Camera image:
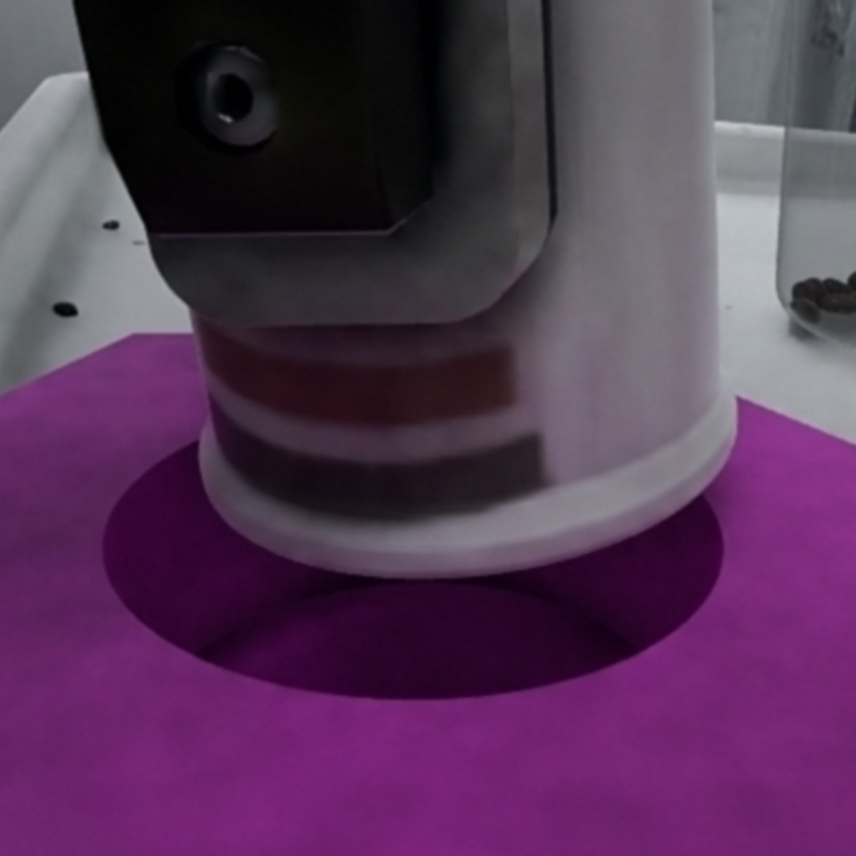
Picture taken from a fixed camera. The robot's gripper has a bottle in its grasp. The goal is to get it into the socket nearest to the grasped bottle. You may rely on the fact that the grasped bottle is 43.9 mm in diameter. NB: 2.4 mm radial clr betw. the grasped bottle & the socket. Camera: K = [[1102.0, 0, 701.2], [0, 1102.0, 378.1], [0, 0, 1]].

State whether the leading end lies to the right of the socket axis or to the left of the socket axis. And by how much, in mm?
Right, 3 mm

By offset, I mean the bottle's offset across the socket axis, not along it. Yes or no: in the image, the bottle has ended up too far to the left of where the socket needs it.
No
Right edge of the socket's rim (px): (718, 522)
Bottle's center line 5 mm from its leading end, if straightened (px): (484, 381)

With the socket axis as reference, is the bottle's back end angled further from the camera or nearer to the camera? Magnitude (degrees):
Nearer, 3°

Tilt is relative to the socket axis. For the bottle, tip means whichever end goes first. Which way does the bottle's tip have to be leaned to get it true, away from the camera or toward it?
Toward
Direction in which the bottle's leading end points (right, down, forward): [0.01, 0.91, 0.42]
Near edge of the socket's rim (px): (416, 699)

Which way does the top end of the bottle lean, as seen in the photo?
Left

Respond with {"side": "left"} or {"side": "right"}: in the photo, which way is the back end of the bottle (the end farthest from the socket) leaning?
{"side": "left"}
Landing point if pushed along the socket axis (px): (477, 489)
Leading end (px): (481, 435)

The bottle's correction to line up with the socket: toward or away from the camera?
Toward

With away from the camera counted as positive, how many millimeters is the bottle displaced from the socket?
5 mm
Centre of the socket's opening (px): (434, 513)
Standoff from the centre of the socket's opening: 5 mm
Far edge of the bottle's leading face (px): (481, 337)
